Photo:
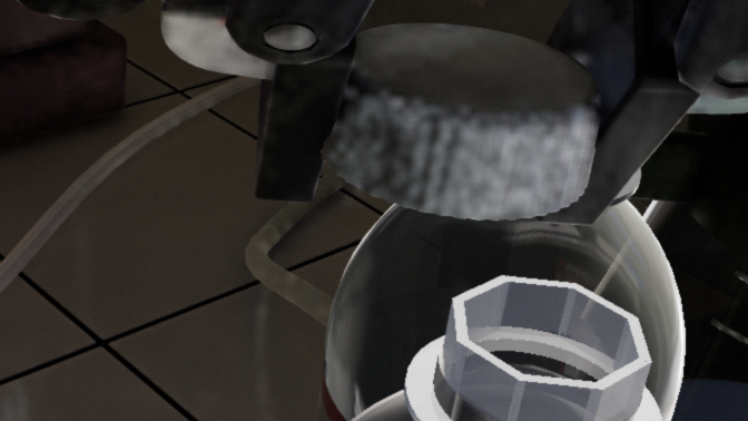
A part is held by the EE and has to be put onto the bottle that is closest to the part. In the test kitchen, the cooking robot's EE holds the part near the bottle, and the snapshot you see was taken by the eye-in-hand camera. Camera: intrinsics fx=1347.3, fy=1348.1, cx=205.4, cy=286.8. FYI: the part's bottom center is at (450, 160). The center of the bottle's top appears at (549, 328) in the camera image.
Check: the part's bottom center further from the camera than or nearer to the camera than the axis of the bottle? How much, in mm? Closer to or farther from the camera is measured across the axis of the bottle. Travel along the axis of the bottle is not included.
4.9 mm nearer

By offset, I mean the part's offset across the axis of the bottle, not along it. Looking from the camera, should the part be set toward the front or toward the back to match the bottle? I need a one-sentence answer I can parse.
It should be set toward the back.

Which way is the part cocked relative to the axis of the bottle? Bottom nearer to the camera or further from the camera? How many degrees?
4° nearer

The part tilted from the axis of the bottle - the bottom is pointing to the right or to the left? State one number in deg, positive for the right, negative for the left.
0

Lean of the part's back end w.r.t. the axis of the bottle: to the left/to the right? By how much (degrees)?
0°

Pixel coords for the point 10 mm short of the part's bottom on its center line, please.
(466, 76)

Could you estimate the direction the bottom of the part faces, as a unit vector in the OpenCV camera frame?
[-0.08, 0.87, 0.49]

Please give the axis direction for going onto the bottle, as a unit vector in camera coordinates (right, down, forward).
[-0.06, 0.84, 0.55]

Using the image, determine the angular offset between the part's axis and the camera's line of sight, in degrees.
67

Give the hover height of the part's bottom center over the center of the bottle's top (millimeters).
22.1

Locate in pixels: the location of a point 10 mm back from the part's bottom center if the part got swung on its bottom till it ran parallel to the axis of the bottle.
(465, 78)

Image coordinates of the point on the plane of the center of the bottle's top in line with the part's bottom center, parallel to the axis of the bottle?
(421, 323)

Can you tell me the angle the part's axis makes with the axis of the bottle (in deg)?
4
